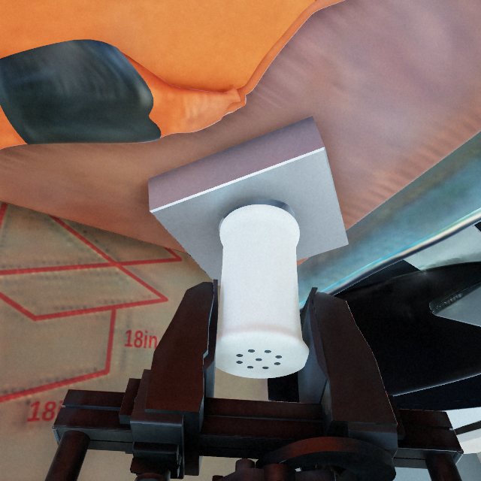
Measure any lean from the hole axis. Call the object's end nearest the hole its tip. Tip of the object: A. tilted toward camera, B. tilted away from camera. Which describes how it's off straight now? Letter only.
B

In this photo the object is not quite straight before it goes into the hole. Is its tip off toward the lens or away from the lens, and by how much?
Away from the lens, 7°

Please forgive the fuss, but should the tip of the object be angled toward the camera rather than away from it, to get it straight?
Yes

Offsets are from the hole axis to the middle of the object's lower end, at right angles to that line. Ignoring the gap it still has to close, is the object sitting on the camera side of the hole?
Yes

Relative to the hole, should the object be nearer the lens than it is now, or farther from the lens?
Farther

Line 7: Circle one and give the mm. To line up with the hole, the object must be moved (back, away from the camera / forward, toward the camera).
Back, away from the camera, 6 mm

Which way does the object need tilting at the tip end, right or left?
Left
